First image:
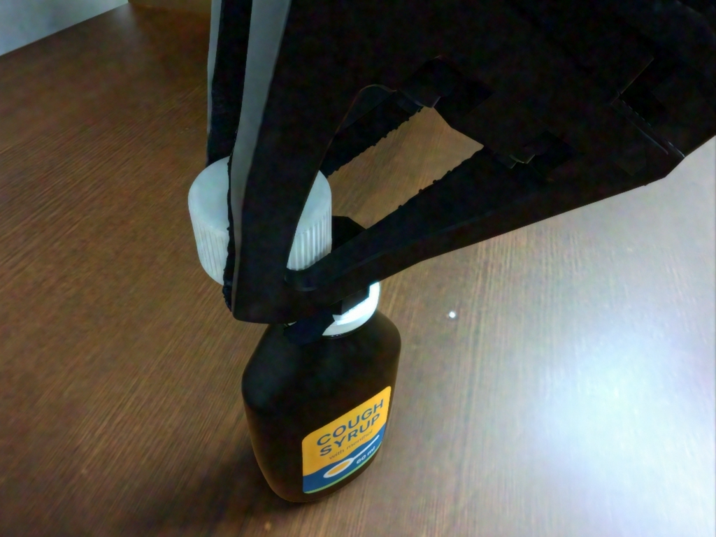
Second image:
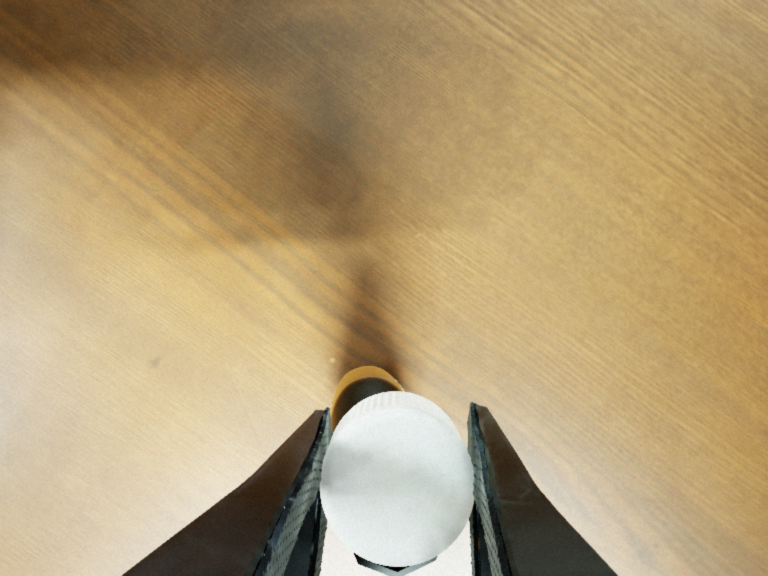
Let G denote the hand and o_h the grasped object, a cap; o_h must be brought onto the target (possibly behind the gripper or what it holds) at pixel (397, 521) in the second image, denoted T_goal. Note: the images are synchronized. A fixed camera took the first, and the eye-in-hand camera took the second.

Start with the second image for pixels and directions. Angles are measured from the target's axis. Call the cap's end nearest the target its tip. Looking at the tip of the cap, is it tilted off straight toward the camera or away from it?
Away
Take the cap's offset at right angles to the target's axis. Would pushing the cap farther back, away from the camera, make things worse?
No
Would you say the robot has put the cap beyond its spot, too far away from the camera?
No
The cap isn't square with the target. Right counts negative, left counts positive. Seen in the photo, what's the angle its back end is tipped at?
5°
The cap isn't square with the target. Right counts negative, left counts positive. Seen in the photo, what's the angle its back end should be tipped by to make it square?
-5°
